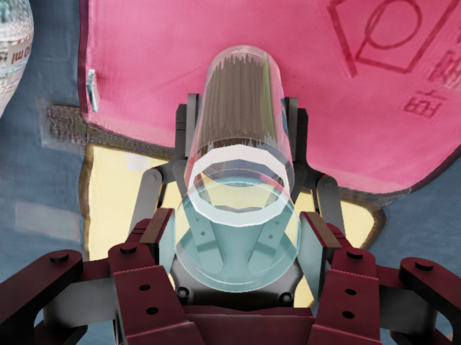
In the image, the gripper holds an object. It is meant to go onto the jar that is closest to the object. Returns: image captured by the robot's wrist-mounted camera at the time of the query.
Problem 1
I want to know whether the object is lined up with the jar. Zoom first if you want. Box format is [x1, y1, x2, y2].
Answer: [120, 120, 320, 320]
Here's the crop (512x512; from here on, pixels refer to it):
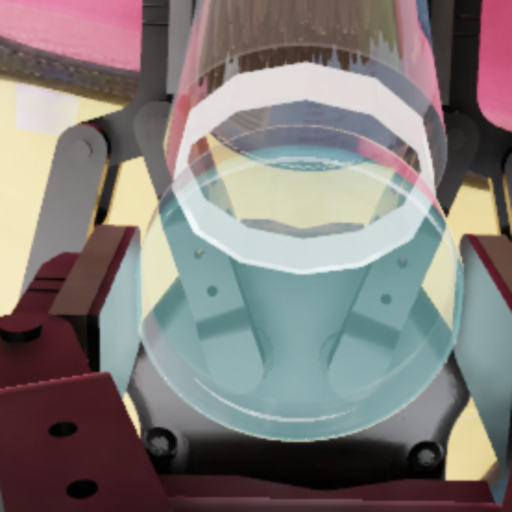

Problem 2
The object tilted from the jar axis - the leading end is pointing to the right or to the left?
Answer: Left

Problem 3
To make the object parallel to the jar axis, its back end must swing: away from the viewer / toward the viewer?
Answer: Away

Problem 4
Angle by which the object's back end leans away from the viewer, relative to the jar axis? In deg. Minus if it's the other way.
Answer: -24.1

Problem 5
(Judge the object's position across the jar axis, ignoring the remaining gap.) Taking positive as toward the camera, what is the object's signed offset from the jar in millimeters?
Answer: -4.2 mm

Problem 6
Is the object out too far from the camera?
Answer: Yes
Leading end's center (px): (297, 270)
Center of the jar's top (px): (302, 193)
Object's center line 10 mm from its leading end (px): (299, 298)
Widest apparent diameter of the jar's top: 260 px
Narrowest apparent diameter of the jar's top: 179 px
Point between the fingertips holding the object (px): (299, 291)
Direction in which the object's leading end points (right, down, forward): [-0.01, -0.32, 0.95]
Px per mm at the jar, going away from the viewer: 3.7
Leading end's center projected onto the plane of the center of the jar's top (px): (300, 208)
